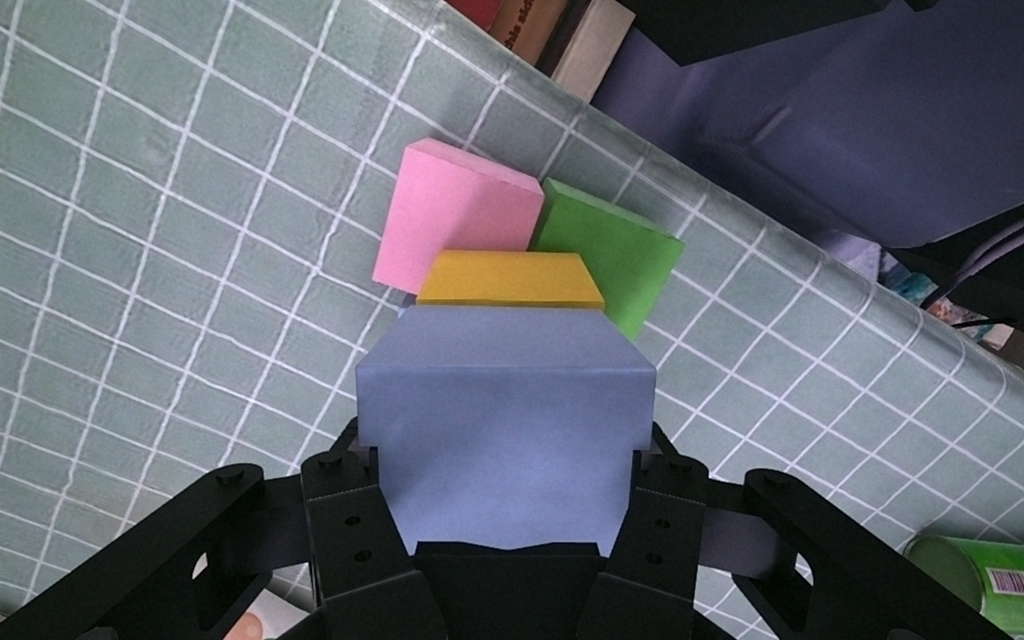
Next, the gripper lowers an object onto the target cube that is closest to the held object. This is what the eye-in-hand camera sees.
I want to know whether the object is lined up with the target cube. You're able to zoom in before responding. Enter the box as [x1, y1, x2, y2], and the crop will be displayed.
[280, 180, 700, 600]
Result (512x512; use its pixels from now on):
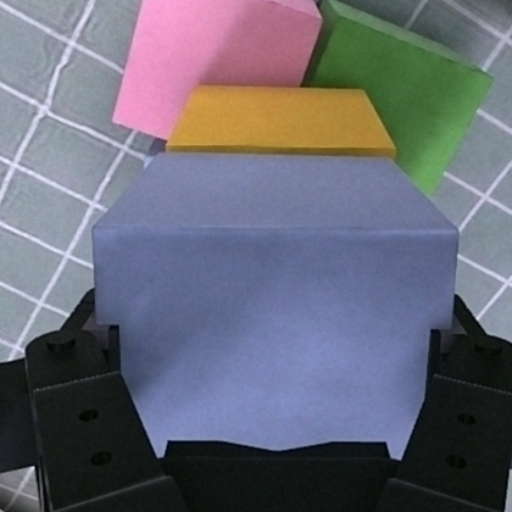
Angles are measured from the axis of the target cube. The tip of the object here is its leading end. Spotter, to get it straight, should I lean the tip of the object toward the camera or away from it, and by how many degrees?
Toward the camera, 9°
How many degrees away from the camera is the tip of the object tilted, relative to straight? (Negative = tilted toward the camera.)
9°
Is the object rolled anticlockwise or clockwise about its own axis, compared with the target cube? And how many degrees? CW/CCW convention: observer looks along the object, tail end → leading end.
0°
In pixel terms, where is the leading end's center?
(273,263)
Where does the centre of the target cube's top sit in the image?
(278,249)
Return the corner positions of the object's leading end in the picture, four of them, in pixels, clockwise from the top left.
(158,150), (392,156), (378,365), (163,362)
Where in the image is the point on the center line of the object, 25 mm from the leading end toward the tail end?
(273,297)
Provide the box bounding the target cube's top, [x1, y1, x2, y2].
[163, 144, 396, 339]
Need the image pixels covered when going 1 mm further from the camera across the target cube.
2.7
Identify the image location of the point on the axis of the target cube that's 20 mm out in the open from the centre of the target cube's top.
(279,283)
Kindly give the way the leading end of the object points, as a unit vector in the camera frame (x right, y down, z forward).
[-0.02, -0.23, 0.97]
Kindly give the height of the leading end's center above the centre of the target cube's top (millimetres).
8 mm
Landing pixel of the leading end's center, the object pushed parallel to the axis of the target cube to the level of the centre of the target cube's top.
(273,249)
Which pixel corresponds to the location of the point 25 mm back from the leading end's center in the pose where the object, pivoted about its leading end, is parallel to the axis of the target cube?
(274,310)
